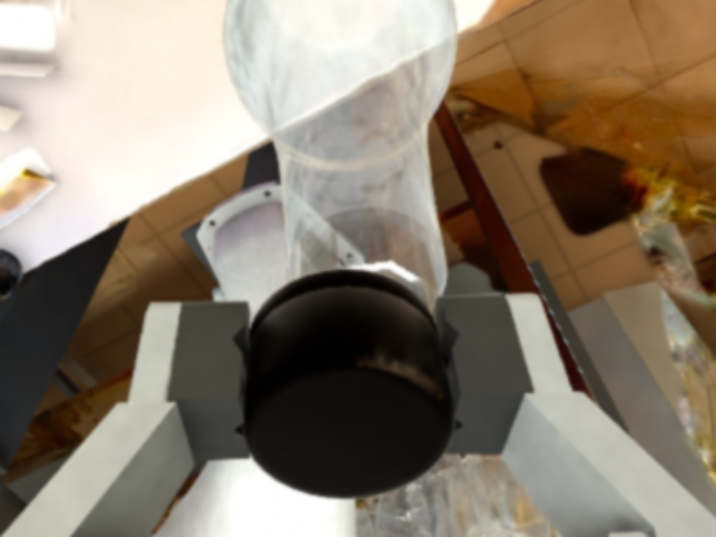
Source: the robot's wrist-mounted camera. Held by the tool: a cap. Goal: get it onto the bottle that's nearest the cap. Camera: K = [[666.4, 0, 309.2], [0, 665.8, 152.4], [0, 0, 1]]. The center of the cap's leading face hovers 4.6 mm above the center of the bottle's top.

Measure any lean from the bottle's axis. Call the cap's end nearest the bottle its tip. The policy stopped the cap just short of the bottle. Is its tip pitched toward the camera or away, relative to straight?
Its tip is pitched toward the camera.
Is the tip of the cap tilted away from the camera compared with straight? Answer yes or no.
no
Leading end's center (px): [342, 342]
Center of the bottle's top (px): [371, 321]
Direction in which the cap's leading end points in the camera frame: [-0.01, -0.47, 0.88]
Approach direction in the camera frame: [0.01, -0.43, 0.91]
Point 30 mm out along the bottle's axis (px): [389, 478]
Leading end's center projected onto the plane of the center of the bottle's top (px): [341, 323]
